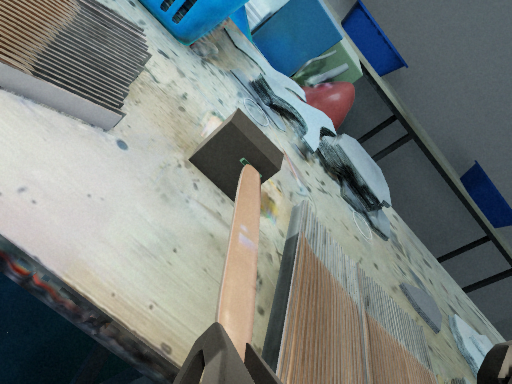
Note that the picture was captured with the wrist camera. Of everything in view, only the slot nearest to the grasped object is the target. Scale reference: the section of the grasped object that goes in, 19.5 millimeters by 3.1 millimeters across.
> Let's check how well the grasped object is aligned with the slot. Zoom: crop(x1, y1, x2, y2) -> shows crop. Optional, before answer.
crop(190, 140, 290, 240)
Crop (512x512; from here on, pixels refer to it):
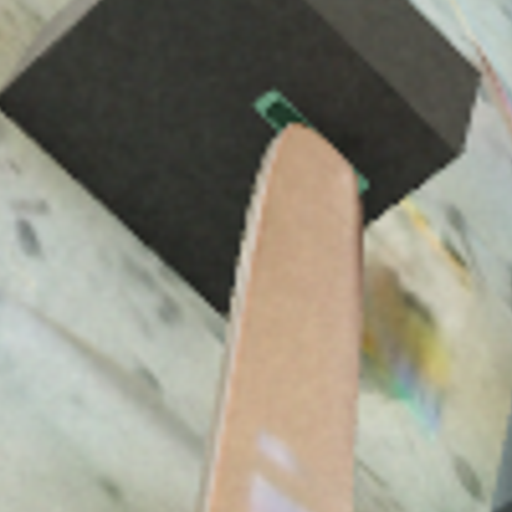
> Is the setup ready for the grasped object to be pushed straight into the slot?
Not yet. Tilt the grasped object's tail end 5.9° left and 6.2° away from the camera, pivoting on its leading end. Twist it 4.7° clockwise, as seen from its tail end. Move the grasped object 1.0 mm left and 4.2 mm away from the camera. Then slide it straight in.
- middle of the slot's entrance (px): (312, 145)
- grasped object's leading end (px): (318, 146)
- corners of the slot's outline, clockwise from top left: (262, 111), (279, 97), (361, 178), (344, 191)
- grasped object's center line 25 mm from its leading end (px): (311, 211)
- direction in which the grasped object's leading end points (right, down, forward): [0.04, -0.47, 0.88]
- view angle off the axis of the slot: 30.3°
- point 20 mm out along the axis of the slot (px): (291, 202)
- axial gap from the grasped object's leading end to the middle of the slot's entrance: 6.6 mm
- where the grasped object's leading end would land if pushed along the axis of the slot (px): (325, 128)
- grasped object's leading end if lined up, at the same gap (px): (305, 163)
